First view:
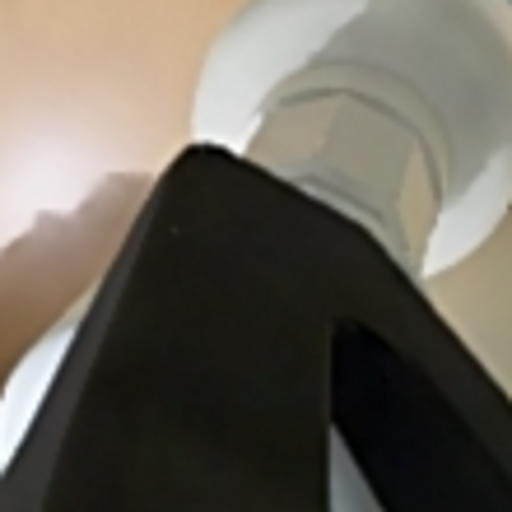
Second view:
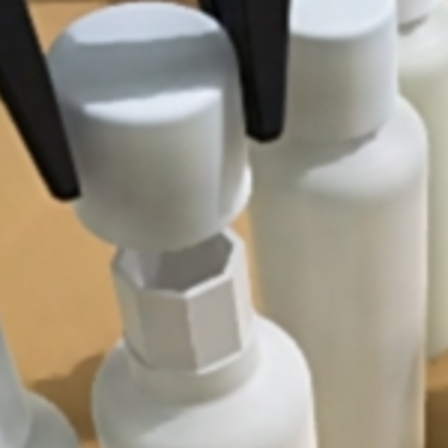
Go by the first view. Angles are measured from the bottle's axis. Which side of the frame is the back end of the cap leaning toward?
Left
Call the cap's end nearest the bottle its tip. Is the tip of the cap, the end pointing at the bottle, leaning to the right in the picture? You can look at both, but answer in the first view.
Yes
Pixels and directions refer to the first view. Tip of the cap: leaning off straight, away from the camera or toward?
Away
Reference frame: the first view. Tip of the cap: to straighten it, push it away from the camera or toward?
Toward
